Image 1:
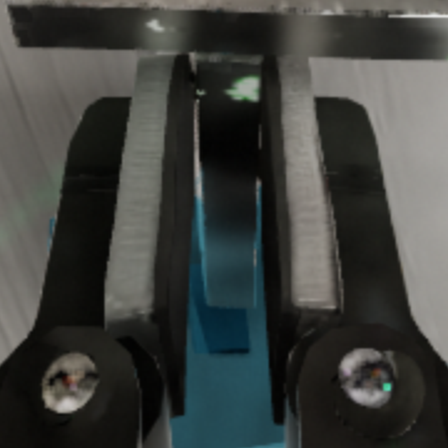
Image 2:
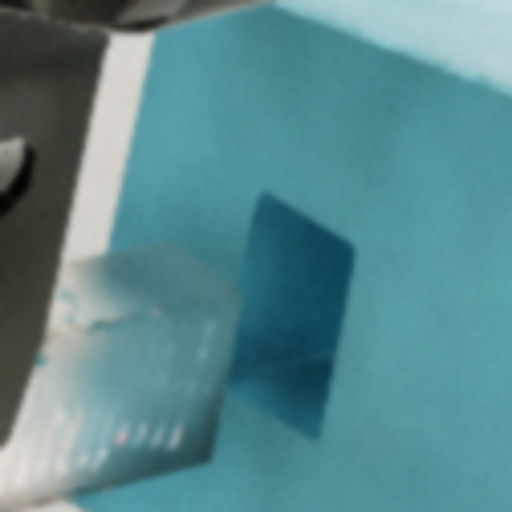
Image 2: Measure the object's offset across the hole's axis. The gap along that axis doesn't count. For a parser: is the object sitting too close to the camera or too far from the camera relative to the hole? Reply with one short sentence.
It is too far from the camera.
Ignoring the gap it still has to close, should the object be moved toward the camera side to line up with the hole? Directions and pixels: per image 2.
Yes
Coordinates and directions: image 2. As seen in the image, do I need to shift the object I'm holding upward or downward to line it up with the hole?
upward
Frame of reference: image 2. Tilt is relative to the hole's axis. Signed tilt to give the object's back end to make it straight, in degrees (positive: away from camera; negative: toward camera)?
-5.9°
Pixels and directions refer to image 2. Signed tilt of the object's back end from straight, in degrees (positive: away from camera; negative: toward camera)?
+5.9°
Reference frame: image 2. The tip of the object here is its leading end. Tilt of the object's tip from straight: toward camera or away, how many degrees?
Toward, 5.9°
